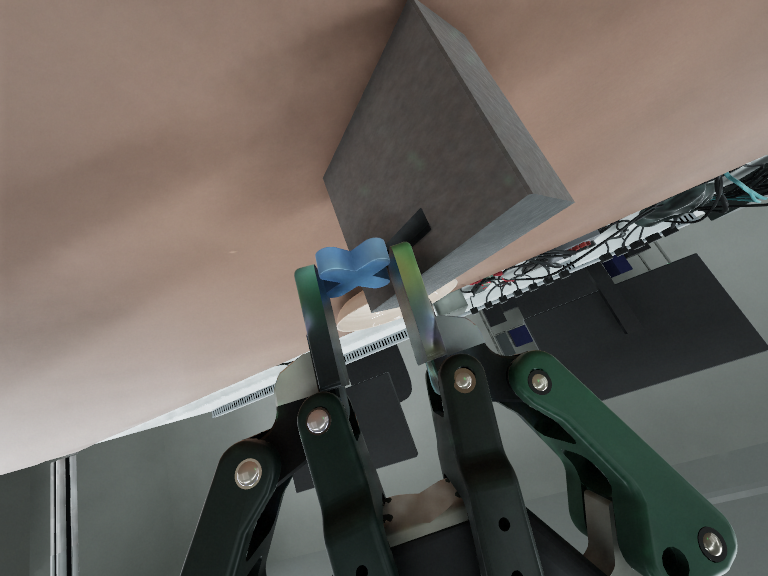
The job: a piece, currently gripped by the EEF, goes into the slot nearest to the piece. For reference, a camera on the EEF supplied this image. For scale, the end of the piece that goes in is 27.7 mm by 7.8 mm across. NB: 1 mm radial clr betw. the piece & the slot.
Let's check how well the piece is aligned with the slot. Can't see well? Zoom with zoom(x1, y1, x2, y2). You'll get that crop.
zoom(270, 160, 470, 360)
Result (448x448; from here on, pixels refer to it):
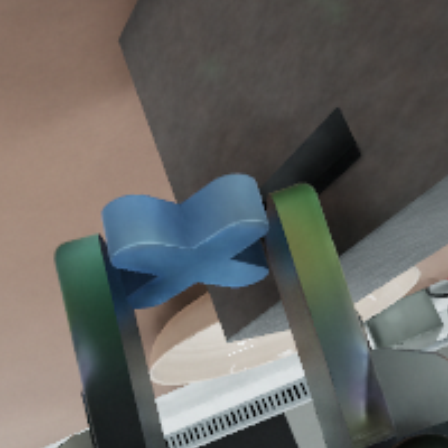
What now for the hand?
Tilt the piece's back end 12° down in the image and 9° away from the camera, pivoting on its leading end. Shift the piece 13.2 mm up in the image and 1.4 mm toward the camera. Then push it straight in.
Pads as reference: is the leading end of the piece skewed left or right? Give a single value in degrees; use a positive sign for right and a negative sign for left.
+45
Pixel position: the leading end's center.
[256, 259]
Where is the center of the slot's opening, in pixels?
[297, 181]
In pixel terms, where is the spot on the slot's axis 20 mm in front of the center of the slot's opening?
[204, 183]
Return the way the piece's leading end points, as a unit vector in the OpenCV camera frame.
[0.68, 0.09, 0.73]
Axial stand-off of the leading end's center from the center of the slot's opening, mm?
9.5 mm
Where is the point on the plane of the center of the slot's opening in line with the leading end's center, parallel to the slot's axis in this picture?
[297, 255]
